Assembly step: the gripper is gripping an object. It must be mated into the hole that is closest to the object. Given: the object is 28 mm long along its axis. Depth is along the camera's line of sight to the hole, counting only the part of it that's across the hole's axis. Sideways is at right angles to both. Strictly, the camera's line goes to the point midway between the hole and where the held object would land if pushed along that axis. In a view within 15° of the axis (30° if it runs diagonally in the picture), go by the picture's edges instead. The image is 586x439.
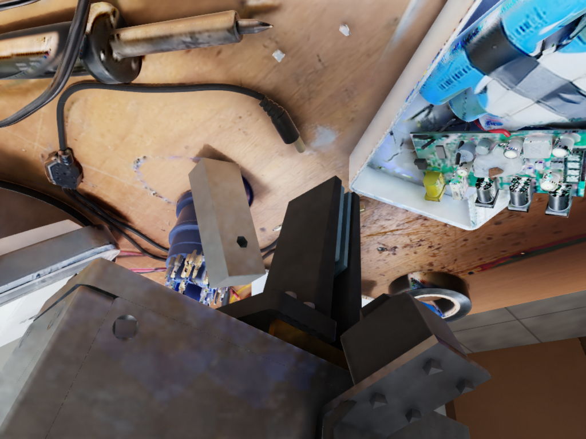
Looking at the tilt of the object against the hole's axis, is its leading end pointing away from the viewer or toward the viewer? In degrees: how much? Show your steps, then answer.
If it were straight, the object would be seen about 46° from end-on
It's seen about 47° from end-on
Its tail end leans 47 - 46 = 1° away from the viewer, so its leading end points toward the viewer
=> 1° toward
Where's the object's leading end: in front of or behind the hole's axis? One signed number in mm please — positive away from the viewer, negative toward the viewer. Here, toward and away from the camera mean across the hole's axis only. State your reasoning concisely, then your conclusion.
Leading end at (272, 230), hole at (242, 241)
Gap along the axis ≈ 21.4 mm
Pushed straight in, it lands at (250, 245)
Its miss has a component of 4.6 px away from the viewer
Scale that way ≈ 1.34 px/mm
Offset = 4.6 / 1.34 = 3.4 mm
=> 3.4
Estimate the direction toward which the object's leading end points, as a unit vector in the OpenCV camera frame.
[-0.68, 0.35, 0.64]
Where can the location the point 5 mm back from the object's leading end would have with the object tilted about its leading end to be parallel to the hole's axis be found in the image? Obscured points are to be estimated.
(278, 226)
